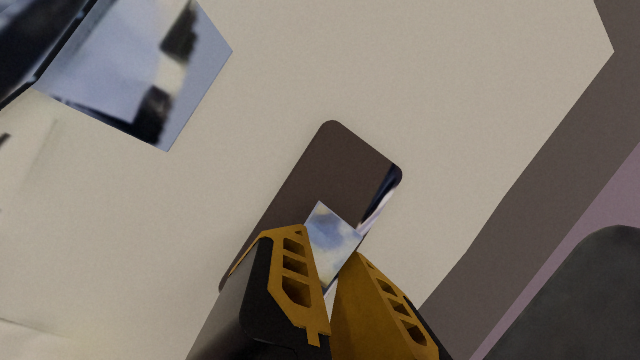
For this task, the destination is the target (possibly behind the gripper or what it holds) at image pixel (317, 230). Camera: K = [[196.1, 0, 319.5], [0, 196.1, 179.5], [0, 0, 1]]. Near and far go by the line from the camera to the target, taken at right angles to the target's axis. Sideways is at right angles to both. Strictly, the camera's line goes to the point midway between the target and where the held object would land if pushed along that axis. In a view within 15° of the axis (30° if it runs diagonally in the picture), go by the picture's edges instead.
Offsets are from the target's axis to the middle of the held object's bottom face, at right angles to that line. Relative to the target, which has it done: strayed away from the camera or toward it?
away

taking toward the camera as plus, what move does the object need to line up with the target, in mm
+3.3 mm

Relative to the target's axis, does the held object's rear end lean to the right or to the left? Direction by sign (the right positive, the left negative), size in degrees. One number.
-4.7

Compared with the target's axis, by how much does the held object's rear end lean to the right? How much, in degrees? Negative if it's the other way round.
-4.7

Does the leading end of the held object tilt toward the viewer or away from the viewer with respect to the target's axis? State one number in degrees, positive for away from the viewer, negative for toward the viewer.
-2.0

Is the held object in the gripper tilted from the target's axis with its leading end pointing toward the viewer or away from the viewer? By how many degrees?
Toward, 2.0°
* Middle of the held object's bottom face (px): (322, 244)
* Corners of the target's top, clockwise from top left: (325, 111), (409, 173), (310, 324), (213, 295)
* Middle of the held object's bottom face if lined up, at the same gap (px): (321, 239)
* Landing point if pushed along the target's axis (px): (317, 235)
